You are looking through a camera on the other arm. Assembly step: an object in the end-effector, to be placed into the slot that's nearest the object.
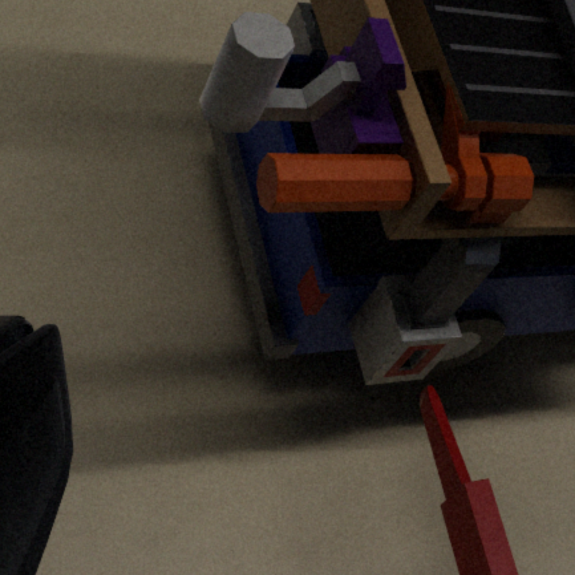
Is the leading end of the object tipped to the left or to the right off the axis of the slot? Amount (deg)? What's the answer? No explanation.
0.4° right
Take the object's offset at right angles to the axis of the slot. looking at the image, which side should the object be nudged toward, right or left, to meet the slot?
left
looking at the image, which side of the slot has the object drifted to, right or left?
right
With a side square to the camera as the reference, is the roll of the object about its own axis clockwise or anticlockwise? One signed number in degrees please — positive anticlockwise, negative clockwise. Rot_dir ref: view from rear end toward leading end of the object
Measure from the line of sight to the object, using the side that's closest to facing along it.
-30.5
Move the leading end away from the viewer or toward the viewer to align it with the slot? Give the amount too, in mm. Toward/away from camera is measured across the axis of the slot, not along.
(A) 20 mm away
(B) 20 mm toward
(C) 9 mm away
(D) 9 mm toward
D
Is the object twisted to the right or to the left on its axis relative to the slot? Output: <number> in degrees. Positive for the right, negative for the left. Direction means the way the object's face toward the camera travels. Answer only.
-1.6
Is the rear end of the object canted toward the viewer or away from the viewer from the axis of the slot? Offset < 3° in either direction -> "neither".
neither
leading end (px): (426, 389)
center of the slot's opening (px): (414, 360)
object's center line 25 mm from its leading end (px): (446, 461)
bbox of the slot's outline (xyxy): [399, 349, 430, 370]
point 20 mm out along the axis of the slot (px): (431, 417)
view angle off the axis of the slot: 68.0°
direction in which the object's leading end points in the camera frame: [-0.31, -0.80, 0.51]
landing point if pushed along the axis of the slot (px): (420, 369)
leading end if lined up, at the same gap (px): (420, 380)
